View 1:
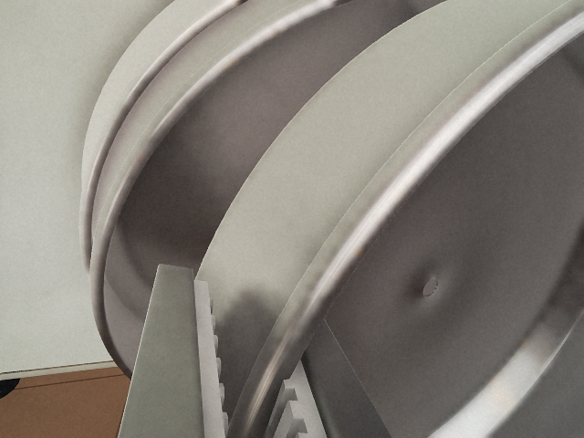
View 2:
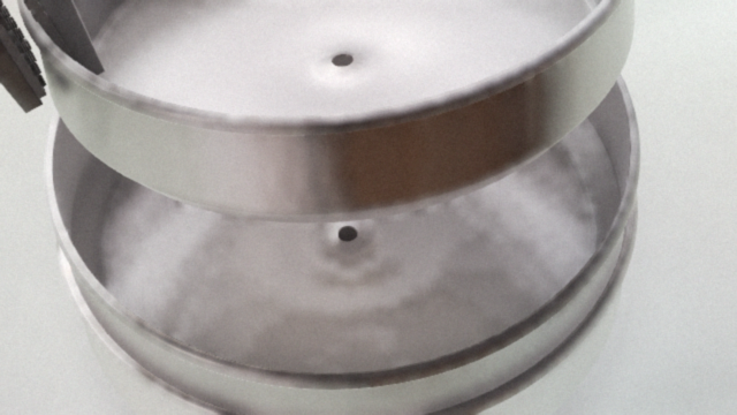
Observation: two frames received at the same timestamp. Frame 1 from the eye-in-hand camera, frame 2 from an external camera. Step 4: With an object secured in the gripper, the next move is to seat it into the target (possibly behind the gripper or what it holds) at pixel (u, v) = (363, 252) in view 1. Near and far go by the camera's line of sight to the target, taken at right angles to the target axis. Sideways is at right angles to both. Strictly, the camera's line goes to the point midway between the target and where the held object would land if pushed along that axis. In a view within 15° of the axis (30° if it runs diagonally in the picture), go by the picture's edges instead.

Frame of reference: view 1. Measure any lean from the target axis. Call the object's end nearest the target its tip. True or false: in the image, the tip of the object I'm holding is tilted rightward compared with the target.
False
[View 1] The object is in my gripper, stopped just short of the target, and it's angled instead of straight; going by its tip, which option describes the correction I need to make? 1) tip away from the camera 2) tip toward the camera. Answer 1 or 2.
2
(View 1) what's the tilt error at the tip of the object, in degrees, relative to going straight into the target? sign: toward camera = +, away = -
-5°
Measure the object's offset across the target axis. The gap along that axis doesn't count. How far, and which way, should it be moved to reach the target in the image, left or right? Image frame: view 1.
7 mm left
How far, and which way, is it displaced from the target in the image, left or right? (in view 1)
7 mm right
